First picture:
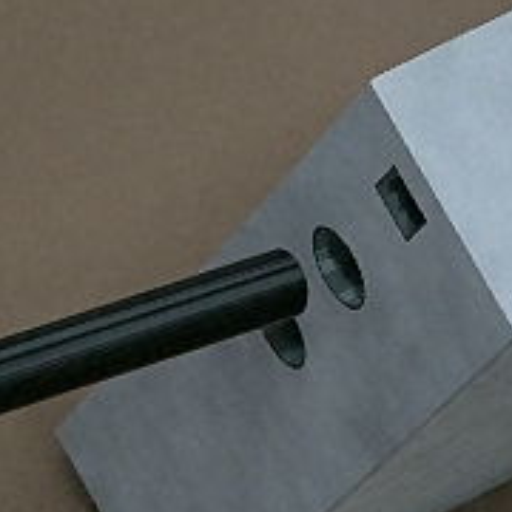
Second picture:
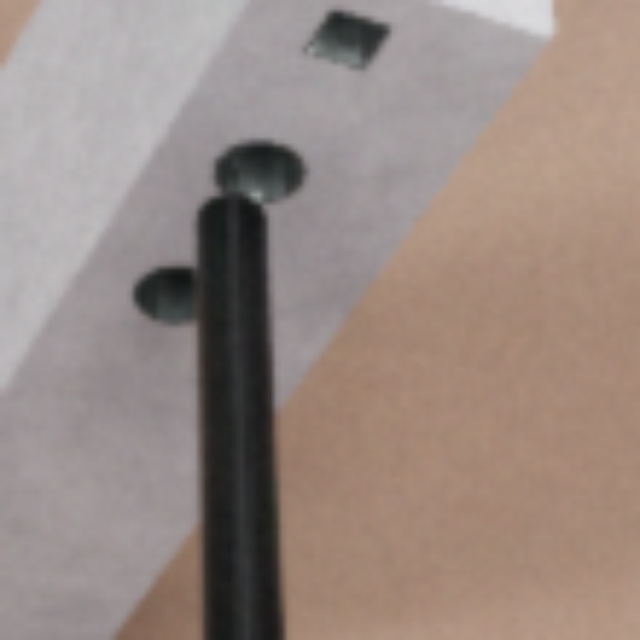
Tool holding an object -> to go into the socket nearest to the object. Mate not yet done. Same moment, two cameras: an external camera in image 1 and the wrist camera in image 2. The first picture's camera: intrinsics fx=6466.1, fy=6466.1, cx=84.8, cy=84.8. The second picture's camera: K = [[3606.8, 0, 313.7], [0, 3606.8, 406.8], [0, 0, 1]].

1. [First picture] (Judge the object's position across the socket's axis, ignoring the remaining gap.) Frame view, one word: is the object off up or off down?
up
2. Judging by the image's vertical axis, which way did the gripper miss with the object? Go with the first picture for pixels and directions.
Up
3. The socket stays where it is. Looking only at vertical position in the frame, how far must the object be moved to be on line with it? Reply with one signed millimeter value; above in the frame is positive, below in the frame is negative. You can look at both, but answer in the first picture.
-1 mm
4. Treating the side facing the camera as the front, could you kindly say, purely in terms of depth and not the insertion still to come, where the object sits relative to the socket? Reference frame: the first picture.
Behind it
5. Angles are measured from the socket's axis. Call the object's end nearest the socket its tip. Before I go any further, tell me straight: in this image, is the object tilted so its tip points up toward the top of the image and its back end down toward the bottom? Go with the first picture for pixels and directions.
No
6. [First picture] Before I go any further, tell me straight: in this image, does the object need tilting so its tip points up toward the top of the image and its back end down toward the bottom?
Yes
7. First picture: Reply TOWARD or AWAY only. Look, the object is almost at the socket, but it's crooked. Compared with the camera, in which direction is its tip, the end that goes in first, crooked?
AWAY
